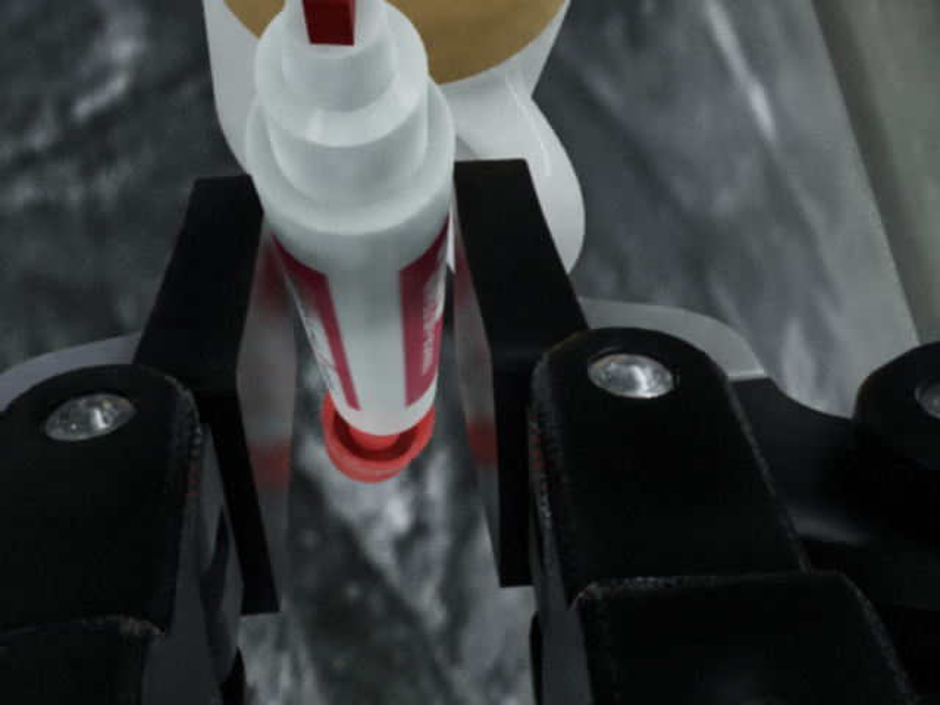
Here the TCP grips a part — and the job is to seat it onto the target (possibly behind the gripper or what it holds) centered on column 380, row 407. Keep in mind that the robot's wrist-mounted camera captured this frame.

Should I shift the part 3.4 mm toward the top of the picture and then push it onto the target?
No. That move goes the wrong way. Tilt the part's upper end 6° right, pivoting on its bottom. Shift the part 3.4 mm toward the bottom of the picture. Then guide it straight on.
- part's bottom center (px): (383, 384)
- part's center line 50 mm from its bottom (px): (371, 292)
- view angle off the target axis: 12°
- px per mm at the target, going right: 6.2
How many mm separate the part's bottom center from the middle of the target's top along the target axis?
Hard to tell when looking along the axis: about 0 to 16 mm. A look from the side would settle it.
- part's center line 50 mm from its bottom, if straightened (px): (413, 289)
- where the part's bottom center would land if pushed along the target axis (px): (382, 387)
